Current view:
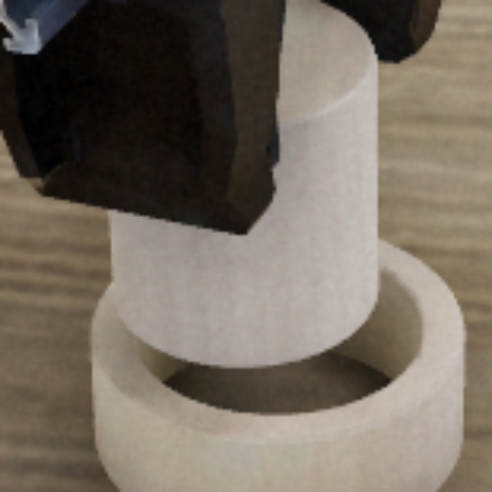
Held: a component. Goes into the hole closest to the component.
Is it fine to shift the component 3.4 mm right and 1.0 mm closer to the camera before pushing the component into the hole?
Yes. It's already straight, so go ahead.
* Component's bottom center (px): (245, 290)
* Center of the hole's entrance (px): (277, 323)
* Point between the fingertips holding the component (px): (249, 129)
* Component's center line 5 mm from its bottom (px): (244, 252)
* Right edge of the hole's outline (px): (424, 322)
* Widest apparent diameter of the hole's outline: 291 px
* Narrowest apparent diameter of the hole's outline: 170 px
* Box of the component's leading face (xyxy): [113, 216, 378, 368]
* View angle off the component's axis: 55°
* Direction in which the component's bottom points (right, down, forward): [0.04, 0.85, 0.52]
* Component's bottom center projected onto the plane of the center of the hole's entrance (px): (246, 318)
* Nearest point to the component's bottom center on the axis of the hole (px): (277, 295)
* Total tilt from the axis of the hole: 1°
